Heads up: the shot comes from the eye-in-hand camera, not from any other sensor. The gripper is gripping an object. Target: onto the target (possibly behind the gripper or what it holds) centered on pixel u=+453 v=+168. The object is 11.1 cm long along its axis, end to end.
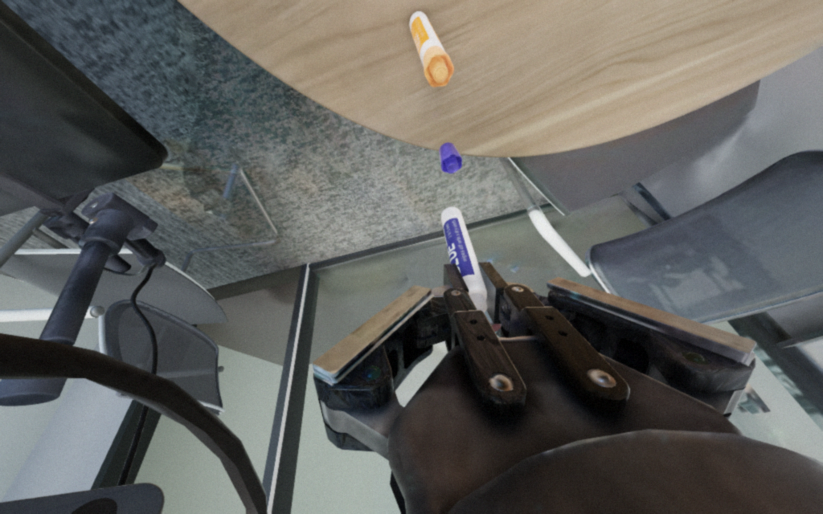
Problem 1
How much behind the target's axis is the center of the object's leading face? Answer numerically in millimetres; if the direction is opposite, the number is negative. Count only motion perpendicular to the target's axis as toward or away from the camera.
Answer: +15

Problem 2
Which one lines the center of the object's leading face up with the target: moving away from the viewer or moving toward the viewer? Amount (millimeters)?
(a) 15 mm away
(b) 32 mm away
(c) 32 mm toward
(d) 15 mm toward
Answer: d

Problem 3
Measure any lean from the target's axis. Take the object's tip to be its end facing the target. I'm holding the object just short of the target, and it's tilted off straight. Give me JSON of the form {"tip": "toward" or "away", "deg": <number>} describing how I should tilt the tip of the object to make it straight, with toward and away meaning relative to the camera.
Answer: {"tip": "toward", "deg": 14}

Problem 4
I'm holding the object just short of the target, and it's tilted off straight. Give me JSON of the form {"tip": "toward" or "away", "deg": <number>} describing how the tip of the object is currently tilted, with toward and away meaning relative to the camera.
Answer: {"tip": "away", "deg": 14}

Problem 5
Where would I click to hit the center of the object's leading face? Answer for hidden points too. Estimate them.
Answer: (451,215)

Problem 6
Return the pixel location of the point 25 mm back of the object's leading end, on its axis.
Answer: (455,232)

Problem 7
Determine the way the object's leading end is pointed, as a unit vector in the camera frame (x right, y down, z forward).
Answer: [-0.03, -0.65, 0.76]

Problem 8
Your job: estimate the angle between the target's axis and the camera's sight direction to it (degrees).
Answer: 38 deg

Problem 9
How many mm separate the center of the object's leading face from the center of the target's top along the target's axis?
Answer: 38 mm

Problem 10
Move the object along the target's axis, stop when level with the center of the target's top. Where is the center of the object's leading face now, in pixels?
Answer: (443,186)

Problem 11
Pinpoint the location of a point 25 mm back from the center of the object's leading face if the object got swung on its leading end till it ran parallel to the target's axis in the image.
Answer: (457,238)

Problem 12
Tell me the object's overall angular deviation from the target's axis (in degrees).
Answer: 14 deg
